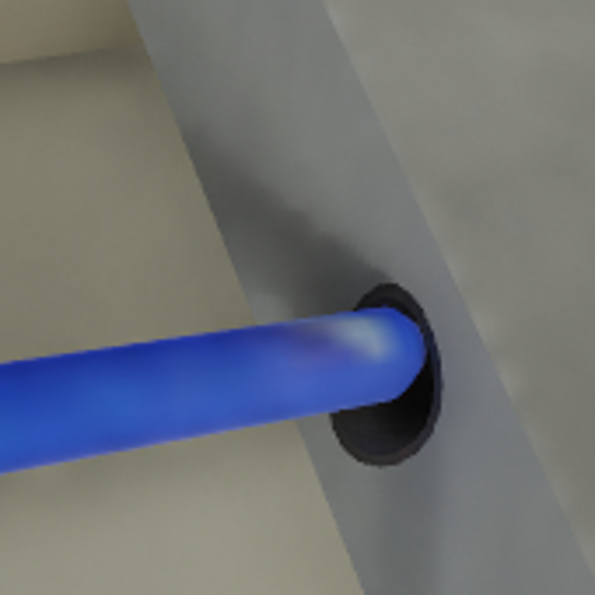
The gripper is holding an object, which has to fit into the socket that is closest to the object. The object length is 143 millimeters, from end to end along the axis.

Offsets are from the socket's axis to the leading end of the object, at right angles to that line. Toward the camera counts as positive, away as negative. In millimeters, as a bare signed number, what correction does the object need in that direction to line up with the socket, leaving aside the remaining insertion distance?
-3.7
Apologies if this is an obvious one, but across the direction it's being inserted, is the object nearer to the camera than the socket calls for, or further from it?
nearer
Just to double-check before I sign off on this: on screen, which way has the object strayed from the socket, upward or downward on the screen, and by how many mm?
Upward, 2.0 mm
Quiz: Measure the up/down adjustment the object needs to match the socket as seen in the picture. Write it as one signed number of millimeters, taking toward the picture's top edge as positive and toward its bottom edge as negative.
-2.0 mm
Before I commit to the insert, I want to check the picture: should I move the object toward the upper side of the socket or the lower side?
Move it toward the lower side in the picture.
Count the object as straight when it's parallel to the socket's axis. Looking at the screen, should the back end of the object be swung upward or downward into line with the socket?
upward
